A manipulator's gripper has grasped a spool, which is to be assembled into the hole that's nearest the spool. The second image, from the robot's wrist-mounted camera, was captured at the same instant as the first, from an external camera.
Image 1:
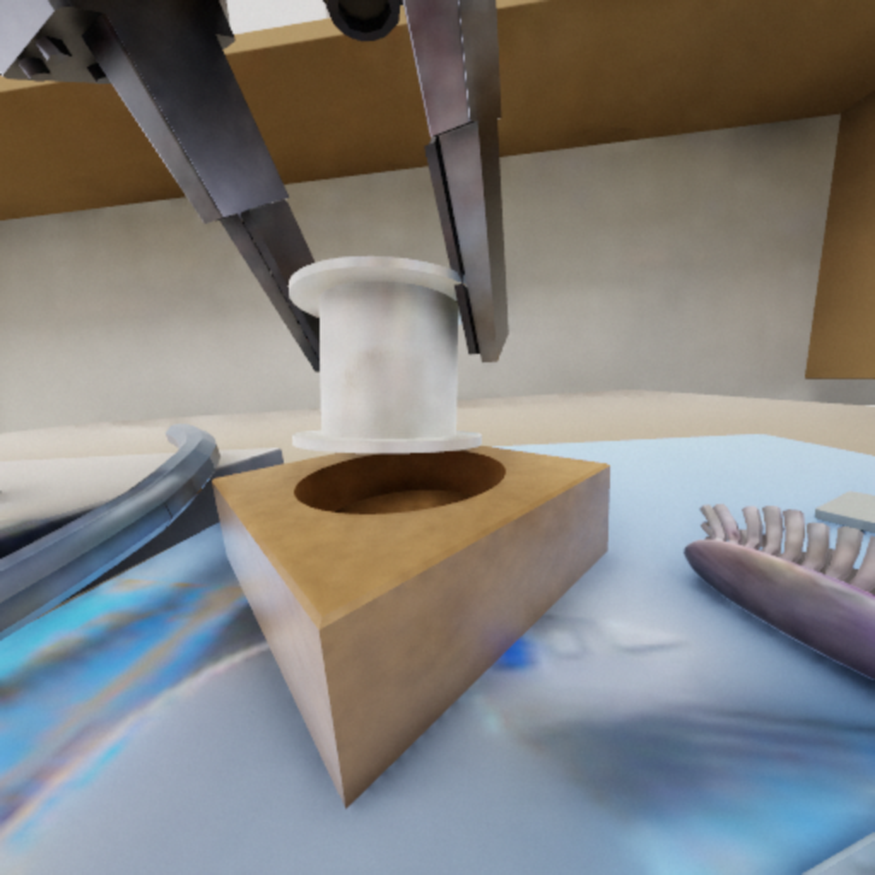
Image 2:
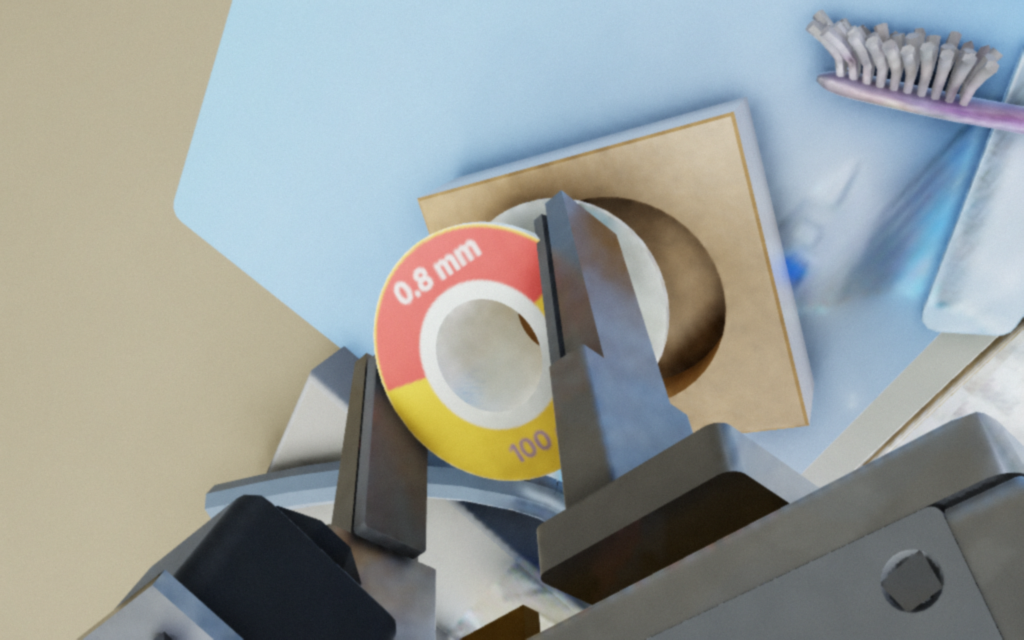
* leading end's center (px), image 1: (390, 441)
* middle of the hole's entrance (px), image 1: (403, 472)
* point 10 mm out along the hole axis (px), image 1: (399, 432)
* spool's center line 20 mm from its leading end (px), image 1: (390, 368)
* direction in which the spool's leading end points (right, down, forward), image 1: [-0.01, 1.00, 0.08]
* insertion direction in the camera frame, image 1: [0.07, 0.98, 0.18]
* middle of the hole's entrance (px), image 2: (612, 306)
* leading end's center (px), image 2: (559, 308)
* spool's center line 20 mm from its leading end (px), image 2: (525, 331)
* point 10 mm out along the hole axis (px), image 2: (600, 322)
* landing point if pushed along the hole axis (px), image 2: (568, 299)
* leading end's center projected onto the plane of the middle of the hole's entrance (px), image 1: (392, 463)

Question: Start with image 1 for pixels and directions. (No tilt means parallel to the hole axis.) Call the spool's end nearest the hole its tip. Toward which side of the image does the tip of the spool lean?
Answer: Left

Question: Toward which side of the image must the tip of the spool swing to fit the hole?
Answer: Right

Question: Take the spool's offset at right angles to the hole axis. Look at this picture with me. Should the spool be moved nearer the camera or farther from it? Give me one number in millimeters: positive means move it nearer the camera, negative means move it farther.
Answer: +10.2 mm

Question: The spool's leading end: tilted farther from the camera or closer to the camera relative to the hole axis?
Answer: closer

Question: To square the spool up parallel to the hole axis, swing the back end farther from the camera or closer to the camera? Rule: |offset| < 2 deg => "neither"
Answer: closer

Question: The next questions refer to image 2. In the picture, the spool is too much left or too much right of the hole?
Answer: Too much left

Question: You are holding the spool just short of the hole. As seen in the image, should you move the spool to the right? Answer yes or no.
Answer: Yes
